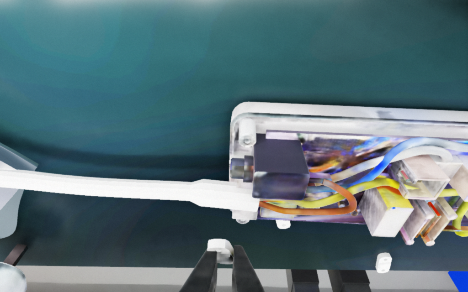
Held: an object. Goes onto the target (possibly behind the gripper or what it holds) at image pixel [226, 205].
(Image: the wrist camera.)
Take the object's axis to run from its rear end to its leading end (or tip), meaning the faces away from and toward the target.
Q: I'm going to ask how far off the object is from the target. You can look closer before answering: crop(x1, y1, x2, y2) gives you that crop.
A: crop(180, 160, 310, 290)
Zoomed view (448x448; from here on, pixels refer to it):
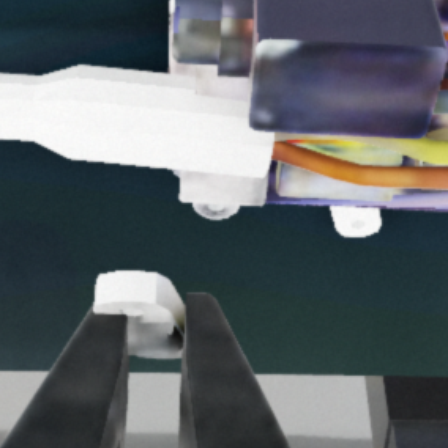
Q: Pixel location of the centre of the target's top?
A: (159, 155)
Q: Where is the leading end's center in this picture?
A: (148, 303)
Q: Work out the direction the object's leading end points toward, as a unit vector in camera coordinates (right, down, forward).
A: [0.03, -0.78, 0.62]
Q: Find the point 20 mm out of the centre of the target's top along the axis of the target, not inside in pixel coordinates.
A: (147, 304)
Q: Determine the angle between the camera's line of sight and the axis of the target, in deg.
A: 50°
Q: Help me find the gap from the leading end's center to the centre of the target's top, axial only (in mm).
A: 18 mm
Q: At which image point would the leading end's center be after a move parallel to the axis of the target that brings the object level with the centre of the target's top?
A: (158, 175)
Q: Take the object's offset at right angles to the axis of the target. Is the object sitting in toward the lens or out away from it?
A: out
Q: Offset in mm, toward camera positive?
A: -4 mm
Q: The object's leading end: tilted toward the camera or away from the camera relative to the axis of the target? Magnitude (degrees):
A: toward, 14°
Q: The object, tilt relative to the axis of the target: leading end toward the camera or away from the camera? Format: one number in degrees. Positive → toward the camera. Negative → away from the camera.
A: +14
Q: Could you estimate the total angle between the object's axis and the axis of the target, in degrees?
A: 14°
